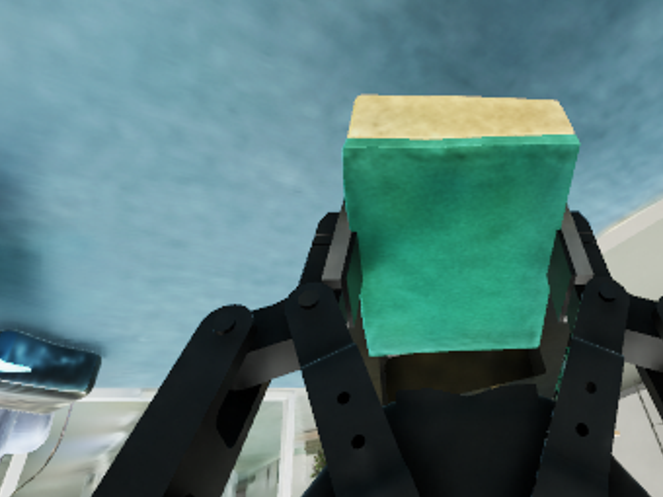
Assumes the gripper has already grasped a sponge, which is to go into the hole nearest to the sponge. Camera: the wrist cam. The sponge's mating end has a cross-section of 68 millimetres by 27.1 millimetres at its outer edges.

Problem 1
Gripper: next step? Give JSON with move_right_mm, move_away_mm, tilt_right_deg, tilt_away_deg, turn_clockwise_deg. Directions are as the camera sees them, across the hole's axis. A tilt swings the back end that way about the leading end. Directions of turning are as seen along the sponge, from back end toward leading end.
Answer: {"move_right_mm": 3.8, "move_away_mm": -8.6, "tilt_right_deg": 0, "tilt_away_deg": -15, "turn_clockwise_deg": -9}
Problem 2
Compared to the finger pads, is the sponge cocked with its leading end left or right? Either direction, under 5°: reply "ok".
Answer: ok
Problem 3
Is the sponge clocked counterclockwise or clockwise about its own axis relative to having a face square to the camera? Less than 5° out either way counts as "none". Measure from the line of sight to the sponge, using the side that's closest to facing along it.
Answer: none
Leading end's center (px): (453, 324)
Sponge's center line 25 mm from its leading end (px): (454, 286)
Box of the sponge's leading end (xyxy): [367, 295, 538, 358]
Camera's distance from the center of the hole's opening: 21.0 cm
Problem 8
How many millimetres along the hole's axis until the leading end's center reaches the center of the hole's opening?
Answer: Hard to tell from this far: about 3 to 25 mm. A closer look would settle it.
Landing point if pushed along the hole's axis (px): (453, 336)
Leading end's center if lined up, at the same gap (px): (461, 346)
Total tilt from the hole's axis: 15°
